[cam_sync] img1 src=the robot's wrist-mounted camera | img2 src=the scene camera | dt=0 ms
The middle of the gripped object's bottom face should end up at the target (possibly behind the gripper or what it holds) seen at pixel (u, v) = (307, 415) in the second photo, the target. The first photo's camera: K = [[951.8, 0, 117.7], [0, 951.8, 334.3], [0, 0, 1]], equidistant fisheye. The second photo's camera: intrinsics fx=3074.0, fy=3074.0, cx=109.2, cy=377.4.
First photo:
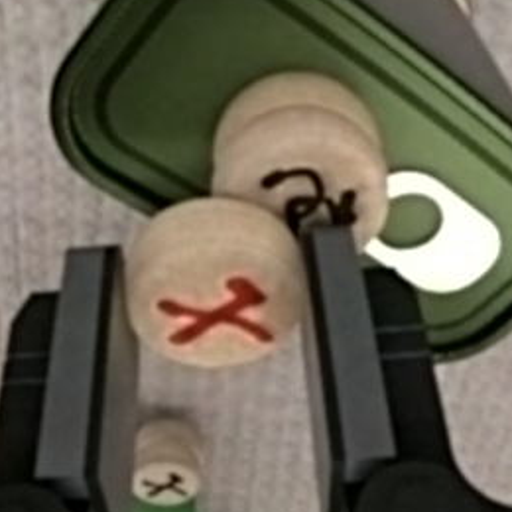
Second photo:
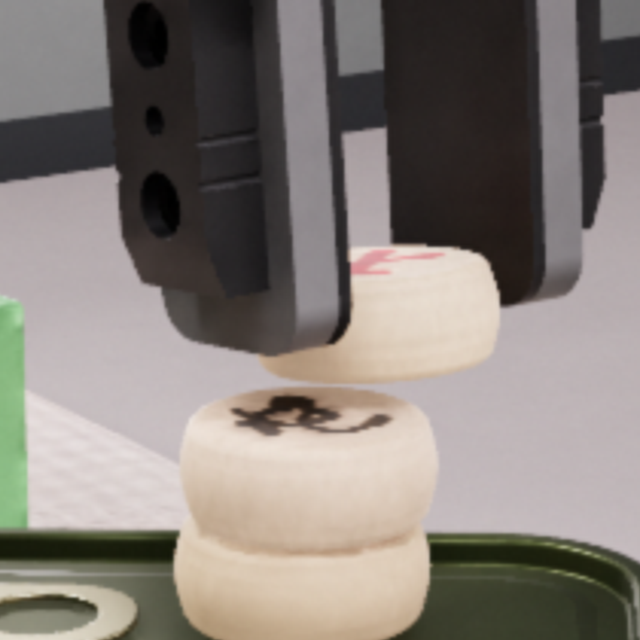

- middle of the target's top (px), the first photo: (304, 212)
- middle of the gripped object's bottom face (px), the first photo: (213, 258)
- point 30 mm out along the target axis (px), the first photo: (332, 371)
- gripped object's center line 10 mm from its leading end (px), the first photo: (215, 312)
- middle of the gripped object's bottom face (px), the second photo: (376, 363)
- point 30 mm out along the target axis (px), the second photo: (302, 108)
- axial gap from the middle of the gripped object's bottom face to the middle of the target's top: 1.8 mm
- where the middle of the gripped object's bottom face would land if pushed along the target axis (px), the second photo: (376, 380)
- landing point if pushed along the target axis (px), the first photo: (213, 250)
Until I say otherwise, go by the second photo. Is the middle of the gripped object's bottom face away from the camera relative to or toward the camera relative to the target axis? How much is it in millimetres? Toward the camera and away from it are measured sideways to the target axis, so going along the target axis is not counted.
away, 12.3 mm
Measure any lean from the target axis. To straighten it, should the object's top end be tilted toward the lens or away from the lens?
Toward the lens, 4 degrees.
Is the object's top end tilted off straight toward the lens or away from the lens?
Away from the lens, 4 degrees.
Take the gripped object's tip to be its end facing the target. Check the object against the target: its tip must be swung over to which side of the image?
Left
